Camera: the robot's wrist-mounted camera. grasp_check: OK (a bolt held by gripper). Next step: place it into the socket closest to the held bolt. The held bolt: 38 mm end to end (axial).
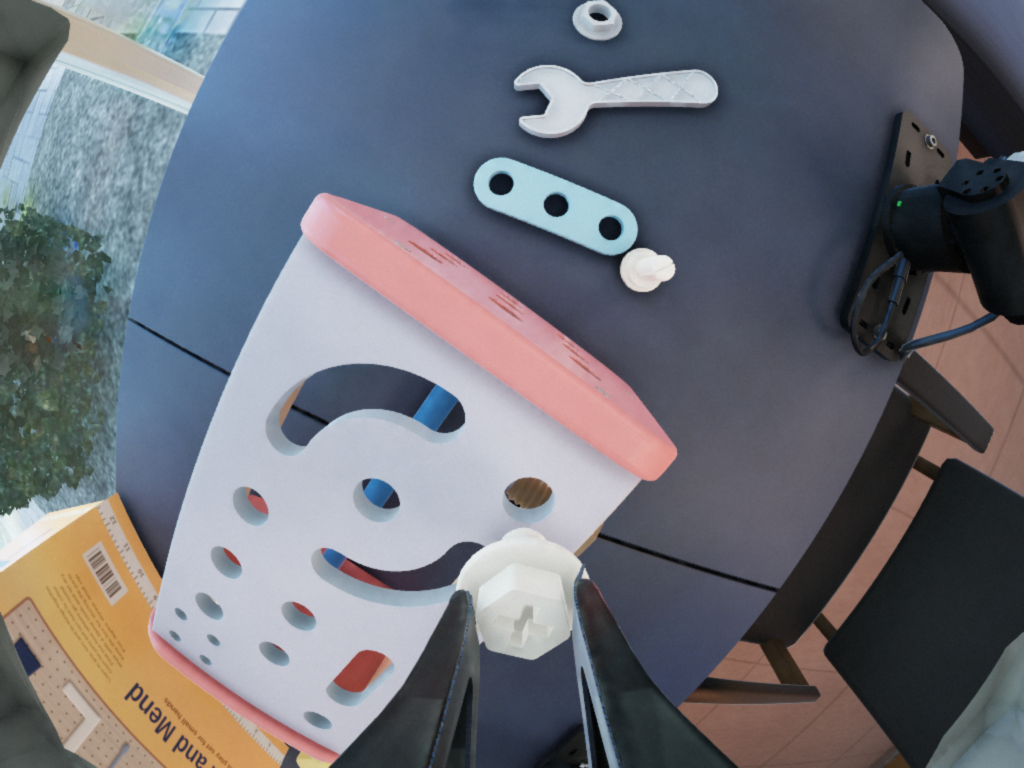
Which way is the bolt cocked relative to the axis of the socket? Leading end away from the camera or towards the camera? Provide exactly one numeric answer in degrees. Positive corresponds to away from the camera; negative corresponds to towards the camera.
3

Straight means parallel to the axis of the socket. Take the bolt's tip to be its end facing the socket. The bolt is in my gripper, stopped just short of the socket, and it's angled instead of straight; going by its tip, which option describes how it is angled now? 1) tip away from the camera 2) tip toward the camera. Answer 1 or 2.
1

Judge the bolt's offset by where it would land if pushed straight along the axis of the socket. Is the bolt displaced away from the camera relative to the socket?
Yes

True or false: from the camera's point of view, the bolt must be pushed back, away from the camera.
False

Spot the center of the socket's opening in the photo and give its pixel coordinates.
[528, 501]

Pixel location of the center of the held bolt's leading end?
[522, 544]

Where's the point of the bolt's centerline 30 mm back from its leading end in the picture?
[521, 606]

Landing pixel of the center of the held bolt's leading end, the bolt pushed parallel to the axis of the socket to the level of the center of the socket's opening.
[522, 535]

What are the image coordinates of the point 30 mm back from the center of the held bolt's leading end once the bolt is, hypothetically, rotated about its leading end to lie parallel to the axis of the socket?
[520, 611]

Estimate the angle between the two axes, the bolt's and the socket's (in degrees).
3 degrees
